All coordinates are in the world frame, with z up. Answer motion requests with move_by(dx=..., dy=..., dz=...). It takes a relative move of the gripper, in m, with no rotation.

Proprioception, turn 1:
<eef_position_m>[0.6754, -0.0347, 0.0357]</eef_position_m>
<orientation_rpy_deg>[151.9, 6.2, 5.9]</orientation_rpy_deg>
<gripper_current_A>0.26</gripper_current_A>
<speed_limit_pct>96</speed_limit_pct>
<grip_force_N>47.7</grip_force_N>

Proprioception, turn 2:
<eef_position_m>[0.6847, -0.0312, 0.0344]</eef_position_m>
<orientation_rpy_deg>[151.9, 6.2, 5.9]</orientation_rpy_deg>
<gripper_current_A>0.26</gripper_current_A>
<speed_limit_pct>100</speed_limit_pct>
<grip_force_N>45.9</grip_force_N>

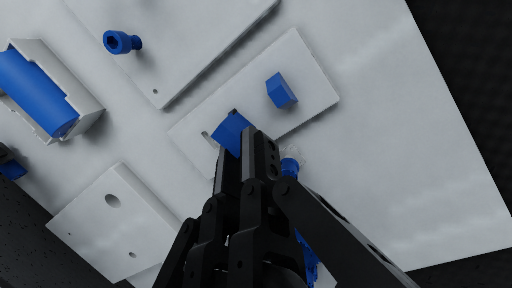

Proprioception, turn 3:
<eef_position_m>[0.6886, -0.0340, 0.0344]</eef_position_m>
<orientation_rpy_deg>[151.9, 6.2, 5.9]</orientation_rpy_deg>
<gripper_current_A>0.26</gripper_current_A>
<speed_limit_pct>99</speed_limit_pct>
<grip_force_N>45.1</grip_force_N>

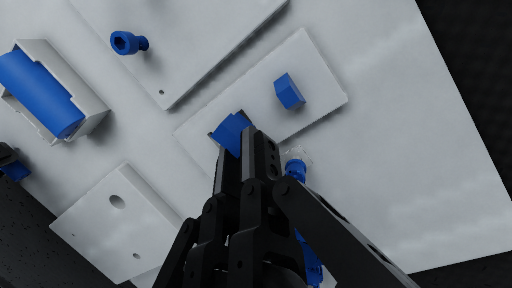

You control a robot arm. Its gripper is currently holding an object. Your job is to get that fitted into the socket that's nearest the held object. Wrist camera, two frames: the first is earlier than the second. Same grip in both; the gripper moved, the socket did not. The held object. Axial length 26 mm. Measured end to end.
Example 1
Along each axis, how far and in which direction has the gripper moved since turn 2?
[0.0039, -0.0028, 0.0000]
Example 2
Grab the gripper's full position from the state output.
[0.6886, -0.0340, 0.0344]
